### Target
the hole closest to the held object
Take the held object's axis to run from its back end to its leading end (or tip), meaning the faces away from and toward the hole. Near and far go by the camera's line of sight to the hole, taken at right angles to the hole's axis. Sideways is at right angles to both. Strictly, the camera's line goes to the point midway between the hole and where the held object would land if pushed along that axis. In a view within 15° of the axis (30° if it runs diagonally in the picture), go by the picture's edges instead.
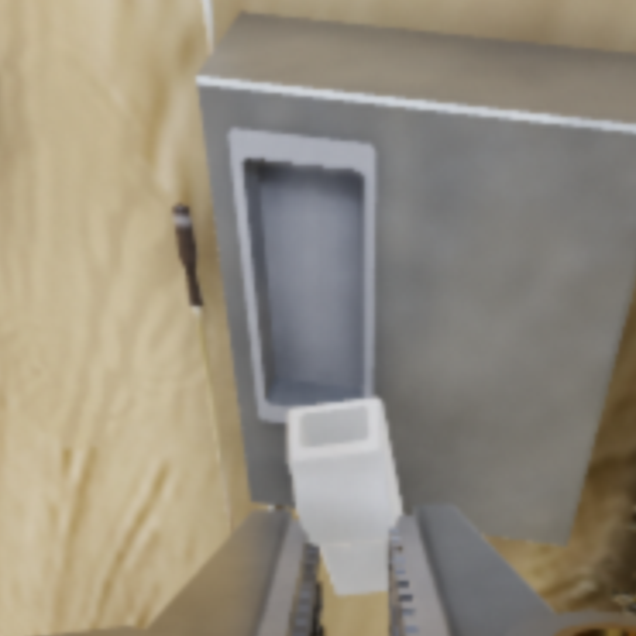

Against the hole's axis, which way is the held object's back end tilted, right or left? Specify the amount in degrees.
16 degrees right
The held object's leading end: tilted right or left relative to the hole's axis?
left
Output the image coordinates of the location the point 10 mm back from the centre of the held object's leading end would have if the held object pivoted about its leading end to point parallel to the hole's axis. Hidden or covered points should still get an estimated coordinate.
[338, 541]
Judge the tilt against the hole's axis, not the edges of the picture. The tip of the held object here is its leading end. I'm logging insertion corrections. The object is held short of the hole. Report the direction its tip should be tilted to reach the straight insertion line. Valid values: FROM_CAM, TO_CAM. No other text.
FROM_CAM
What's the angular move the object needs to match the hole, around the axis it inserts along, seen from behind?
8 degrees clockwise
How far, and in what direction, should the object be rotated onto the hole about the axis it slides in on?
8 degrees clockwise
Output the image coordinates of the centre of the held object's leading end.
[355, 483]
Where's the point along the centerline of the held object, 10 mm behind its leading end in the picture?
[357, 556]
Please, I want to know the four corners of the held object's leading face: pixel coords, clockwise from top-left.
[286, 406], [381, 394], [409, 545], [334, 553]
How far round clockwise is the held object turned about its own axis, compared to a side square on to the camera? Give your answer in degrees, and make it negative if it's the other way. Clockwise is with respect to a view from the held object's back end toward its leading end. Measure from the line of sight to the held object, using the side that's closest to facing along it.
-8
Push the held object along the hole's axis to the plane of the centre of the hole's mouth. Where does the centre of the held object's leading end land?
[391, 357]
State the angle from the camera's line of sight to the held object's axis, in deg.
52
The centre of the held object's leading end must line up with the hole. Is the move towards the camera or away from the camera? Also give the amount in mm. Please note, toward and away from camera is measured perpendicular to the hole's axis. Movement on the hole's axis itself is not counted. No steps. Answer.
2.4 mm towards
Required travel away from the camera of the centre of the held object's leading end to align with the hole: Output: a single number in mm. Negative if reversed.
-2.4
